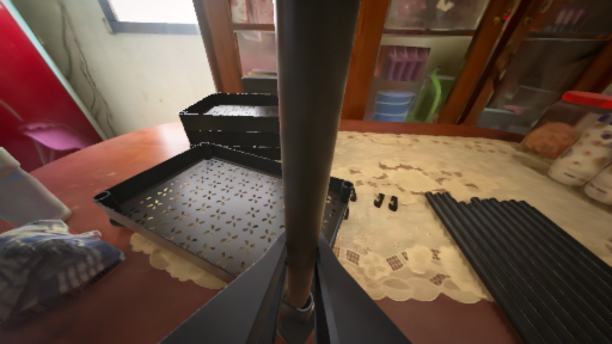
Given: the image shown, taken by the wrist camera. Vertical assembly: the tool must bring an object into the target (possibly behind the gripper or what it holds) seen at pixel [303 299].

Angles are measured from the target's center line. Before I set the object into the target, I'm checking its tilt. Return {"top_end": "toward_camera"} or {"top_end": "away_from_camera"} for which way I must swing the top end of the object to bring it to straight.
{"top_end": "away_from_camera"}
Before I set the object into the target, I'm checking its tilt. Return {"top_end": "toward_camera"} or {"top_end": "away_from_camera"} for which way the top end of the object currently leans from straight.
{"top_end": "toward_camera"}
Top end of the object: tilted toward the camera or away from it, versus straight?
Toward
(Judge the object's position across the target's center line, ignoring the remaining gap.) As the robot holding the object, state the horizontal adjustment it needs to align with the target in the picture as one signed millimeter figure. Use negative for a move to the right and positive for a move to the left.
-3.8 mm
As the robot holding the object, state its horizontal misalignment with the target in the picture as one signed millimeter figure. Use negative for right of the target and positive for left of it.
+3.8 mm
